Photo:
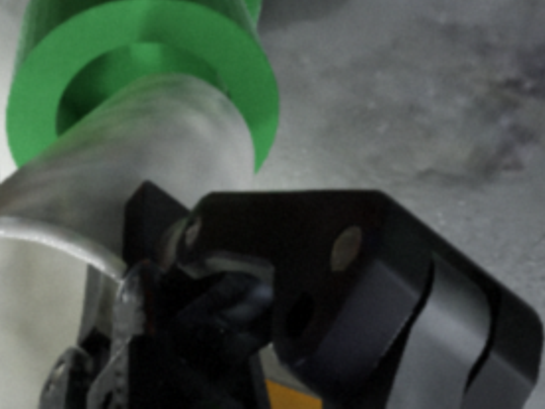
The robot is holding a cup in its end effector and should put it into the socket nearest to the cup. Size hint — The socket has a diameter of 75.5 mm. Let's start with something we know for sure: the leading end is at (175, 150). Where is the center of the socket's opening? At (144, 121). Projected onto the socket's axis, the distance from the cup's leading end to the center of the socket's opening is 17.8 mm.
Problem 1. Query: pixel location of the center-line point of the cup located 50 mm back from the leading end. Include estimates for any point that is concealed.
(141, 211)

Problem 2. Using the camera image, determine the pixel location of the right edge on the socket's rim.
(232, 107)

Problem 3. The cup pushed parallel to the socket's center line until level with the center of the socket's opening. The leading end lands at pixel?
(170, 122)

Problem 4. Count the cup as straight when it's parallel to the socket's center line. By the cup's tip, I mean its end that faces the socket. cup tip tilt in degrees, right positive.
17

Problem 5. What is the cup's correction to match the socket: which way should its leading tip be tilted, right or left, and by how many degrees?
Left, 17 degrees

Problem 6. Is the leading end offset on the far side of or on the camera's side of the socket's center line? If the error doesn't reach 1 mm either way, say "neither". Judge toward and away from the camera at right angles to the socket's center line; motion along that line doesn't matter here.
Far side

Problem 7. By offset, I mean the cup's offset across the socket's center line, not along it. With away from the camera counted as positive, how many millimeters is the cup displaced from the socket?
2.7 mm

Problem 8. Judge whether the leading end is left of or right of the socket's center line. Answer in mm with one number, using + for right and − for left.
10.7

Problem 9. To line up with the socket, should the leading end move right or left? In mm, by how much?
Left, 10.7 mm

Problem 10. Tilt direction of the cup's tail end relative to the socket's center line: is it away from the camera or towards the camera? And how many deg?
Towards, 18°
